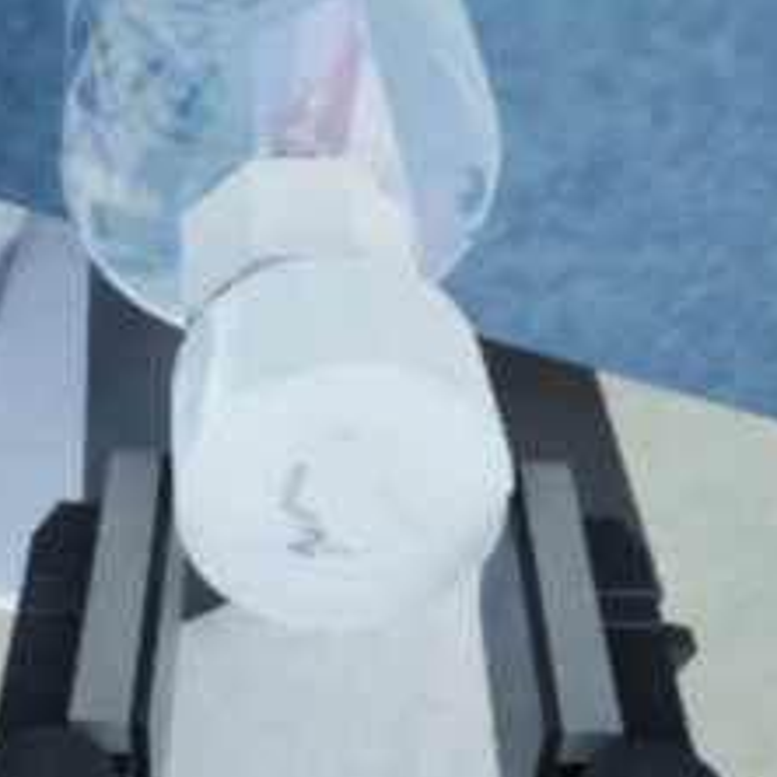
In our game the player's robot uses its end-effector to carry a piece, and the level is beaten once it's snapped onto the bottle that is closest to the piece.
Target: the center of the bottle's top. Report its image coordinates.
[307, 350]
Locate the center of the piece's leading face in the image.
[326, 383]
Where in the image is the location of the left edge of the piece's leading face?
[173, 403]
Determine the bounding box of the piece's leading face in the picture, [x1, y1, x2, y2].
[172, 249, 479, 501]
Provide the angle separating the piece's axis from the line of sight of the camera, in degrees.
36
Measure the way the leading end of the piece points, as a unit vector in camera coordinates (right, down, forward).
[-0.08, -0.62, 0.78]
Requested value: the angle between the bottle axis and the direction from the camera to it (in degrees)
42
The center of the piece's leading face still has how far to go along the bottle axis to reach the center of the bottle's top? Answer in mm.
5 mm
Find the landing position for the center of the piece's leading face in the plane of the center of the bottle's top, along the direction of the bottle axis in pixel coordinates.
[322, 352]
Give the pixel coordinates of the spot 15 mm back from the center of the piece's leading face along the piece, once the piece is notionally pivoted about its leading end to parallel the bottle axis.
[339, 484]
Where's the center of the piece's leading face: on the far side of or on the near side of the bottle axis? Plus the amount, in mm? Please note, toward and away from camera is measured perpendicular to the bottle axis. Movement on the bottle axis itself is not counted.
1 mm to the far side
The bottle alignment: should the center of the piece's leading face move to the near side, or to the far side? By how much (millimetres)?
1 mm to the near side
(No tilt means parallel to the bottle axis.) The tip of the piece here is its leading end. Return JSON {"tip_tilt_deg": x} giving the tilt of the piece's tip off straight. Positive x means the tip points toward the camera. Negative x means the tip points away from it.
{"tip_tilt_deg": -7}
